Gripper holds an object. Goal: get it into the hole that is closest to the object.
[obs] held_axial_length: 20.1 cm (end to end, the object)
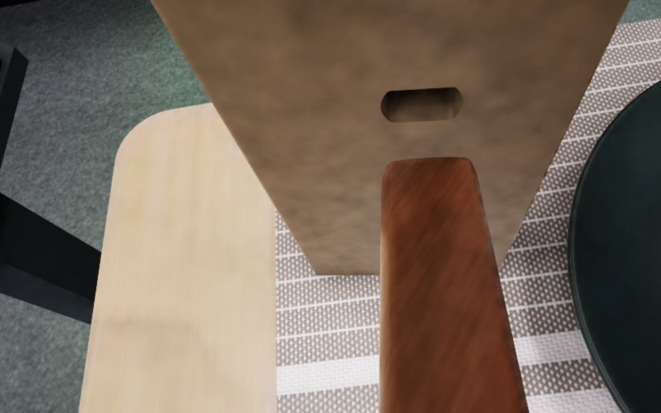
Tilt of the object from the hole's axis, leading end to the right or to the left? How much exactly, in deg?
1.9° left

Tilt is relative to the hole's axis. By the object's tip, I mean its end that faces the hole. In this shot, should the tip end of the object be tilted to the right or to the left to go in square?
It should be tilted to the right.

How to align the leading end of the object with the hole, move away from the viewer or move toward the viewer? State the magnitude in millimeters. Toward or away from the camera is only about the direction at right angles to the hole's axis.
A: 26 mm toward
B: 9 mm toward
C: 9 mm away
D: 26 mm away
C

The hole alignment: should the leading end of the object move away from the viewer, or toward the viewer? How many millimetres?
9 mm away

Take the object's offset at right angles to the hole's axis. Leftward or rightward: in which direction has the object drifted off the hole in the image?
Rightward

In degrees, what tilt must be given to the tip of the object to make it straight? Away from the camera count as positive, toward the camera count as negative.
-27.0°

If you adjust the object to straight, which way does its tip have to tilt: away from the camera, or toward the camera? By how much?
Toward the camera, 27.0 degrees

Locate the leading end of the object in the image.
[427, 175]

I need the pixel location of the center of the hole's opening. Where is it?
[421, 106]

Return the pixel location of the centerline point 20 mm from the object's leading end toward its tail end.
[435, 247]

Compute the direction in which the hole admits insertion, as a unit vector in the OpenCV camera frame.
[0.04, -0.91, 0.40]

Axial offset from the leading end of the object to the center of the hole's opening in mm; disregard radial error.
23 mm

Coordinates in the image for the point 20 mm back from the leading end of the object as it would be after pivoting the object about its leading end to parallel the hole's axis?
[431, 281]

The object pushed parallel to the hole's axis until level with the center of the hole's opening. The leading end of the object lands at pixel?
[424, 77]

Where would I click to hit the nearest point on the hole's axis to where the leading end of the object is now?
[424, 198]
